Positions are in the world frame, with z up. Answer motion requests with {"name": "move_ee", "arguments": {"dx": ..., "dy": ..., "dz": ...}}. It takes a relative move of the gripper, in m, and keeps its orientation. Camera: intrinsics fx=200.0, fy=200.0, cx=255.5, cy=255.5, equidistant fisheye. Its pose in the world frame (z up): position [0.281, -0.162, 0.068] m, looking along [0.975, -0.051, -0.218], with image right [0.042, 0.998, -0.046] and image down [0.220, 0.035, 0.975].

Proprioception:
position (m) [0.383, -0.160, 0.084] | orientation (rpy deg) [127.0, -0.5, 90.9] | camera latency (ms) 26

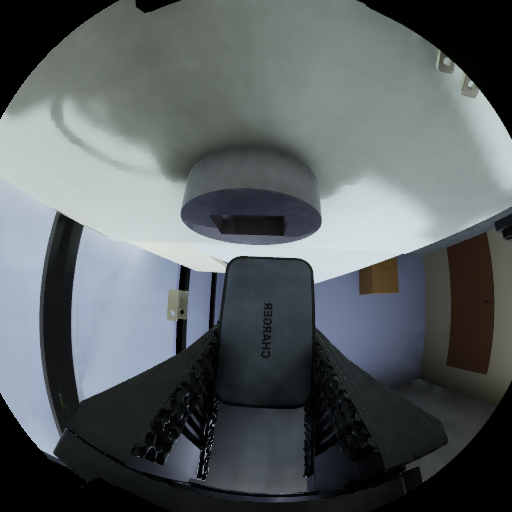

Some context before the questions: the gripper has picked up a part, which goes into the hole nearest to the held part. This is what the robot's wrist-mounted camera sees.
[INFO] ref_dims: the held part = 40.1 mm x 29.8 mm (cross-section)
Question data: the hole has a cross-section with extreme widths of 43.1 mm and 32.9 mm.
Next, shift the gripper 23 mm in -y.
{"name": "move_ee", "arguments": {"dx": 0.000, "dy": -0.023, "dz": 0.000}}
